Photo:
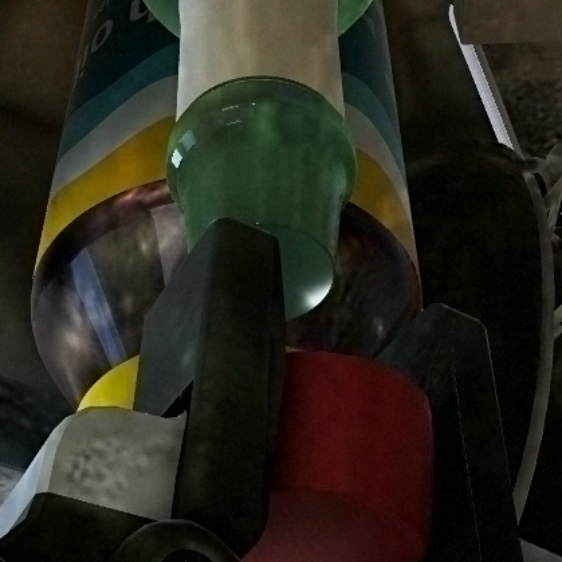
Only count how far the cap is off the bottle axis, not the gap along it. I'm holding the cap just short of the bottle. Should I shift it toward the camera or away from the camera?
I should shift it away from the camera.
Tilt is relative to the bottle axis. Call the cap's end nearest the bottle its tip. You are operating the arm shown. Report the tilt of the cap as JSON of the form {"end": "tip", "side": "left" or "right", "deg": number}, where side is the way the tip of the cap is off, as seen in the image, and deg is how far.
{"end": "tip", "side": "right", "deg": 8}
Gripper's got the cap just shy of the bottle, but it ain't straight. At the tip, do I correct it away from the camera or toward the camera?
Away
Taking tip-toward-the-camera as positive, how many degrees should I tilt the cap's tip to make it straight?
-8 degrees
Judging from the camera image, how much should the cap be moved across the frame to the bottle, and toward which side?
6 mm toward the left
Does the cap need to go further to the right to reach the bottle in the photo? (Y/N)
N
